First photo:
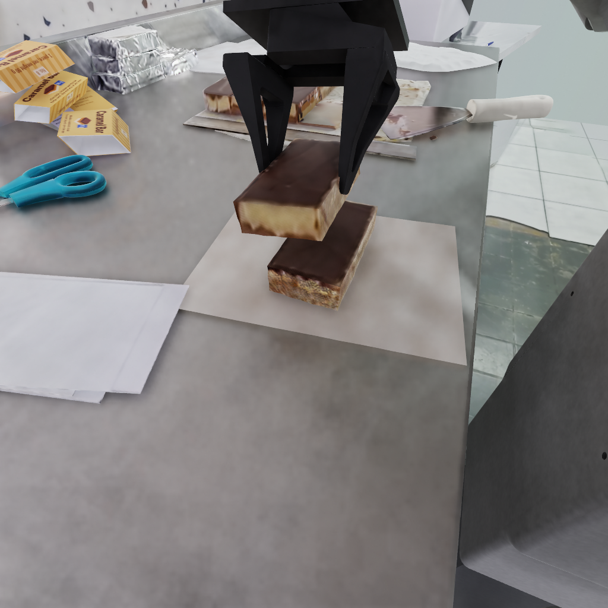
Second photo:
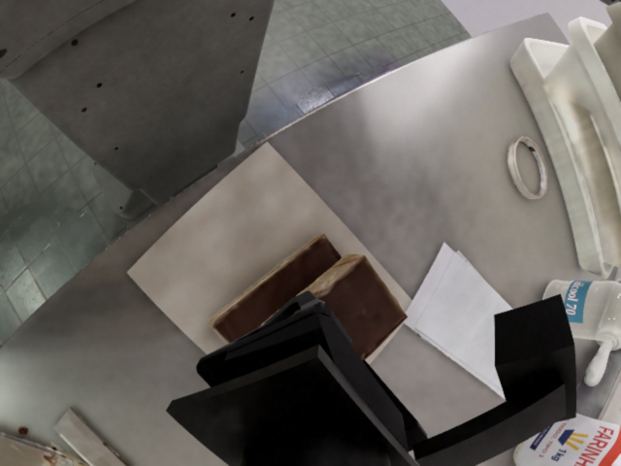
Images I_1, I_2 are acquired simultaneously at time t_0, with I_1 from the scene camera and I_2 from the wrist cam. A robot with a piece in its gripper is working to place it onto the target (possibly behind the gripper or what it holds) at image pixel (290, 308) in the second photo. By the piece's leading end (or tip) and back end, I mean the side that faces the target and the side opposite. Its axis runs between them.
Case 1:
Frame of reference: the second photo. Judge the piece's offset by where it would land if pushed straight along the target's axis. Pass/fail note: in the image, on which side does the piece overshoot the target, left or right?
Right
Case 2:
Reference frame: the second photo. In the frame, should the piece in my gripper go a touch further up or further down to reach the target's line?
up
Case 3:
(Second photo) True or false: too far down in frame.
True
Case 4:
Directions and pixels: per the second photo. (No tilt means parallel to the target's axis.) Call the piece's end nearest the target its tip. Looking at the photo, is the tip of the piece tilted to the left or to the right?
To the left.
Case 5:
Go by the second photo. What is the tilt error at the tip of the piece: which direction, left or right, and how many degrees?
Left, 6°
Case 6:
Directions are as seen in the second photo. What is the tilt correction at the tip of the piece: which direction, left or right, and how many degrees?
Right, 6°
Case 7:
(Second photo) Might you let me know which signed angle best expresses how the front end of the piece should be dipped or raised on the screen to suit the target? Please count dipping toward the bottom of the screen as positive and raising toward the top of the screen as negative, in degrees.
+4°
